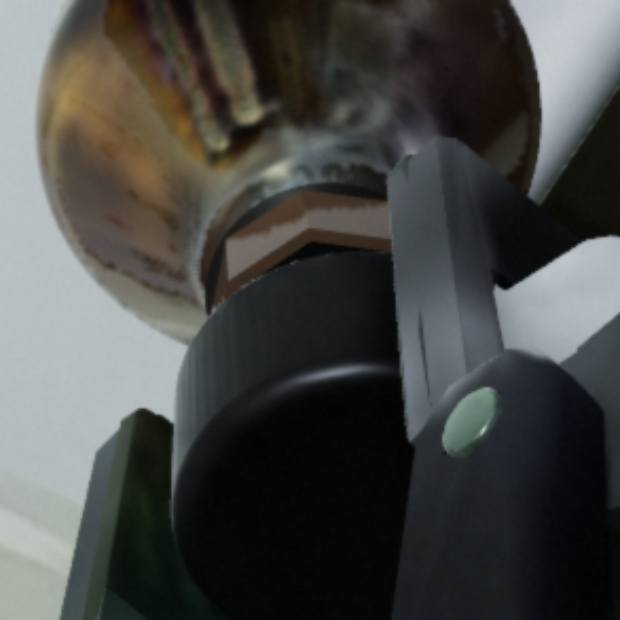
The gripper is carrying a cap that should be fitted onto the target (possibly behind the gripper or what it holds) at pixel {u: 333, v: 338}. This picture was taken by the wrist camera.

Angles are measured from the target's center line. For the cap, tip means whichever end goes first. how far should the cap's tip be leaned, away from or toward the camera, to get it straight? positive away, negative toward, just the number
+7°
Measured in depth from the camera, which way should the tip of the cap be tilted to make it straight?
Away from the camera
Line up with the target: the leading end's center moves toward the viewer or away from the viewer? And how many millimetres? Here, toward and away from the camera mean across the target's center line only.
Away, 7.6 mm
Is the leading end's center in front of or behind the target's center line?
In front
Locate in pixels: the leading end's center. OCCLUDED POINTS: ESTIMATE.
(353, 399)
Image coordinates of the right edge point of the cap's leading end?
(529, 370)
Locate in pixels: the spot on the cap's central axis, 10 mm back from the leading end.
(360, 477)
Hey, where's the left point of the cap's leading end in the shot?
(178, 428)
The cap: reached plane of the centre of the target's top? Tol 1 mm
No
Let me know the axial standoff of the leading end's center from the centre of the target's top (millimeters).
25.1 mm
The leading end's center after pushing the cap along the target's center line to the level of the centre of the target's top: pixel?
(327, 271)
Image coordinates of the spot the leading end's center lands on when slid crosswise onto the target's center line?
(359, 475)
